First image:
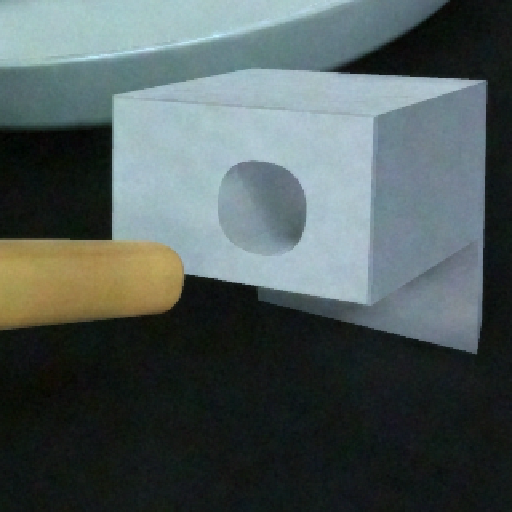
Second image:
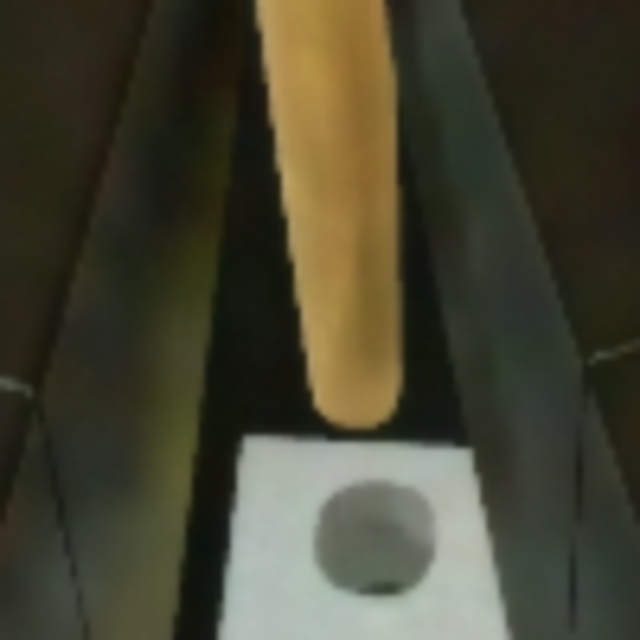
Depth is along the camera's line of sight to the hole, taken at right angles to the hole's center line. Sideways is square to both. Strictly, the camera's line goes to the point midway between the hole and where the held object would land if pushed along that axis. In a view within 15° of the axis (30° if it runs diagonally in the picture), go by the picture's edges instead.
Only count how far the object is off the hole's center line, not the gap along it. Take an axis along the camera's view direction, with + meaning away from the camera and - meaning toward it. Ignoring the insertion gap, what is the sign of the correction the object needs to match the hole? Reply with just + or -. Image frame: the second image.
-

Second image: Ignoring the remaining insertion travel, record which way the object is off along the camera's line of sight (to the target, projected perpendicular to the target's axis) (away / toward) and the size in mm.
Away, 2.5 mm

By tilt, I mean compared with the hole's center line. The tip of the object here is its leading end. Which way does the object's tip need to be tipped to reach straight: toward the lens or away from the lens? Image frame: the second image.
Toward the lens, by 11°.
